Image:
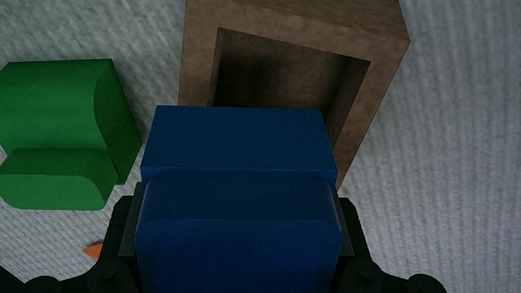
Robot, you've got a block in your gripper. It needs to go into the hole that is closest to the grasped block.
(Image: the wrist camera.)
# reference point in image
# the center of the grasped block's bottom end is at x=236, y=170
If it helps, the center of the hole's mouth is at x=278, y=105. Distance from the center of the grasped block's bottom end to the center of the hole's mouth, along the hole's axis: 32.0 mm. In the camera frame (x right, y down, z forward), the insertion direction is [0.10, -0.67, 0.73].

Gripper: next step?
Swing the block's tail end 8 degrees left and 7 degrees farther from the camera, pivoting on its leading end. Roll it 8 degrees clockwise, as seen from its tail end. Shift the block 13.5 mm right and 13.5 mm closer to the camera. Then slide it straight in.
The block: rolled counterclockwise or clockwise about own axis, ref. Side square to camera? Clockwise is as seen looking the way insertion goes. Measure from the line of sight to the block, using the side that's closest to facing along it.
Clockwise
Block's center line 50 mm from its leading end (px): x=237, y=266
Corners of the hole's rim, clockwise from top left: x=217, y=26, x=371, y=61, x=325, y=166, x=201, y=140
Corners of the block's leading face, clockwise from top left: x=156, y=105, x=320, y=109, x=300, y=223, x=166, y=221
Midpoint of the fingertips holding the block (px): x=236, y=200
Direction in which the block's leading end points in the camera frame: [-0.05, -0.59, 0.81]
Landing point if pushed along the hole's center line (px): x=246, y=122
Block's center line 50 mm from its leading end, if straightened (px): x=216, y=275
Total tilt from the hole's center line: 11 degrees
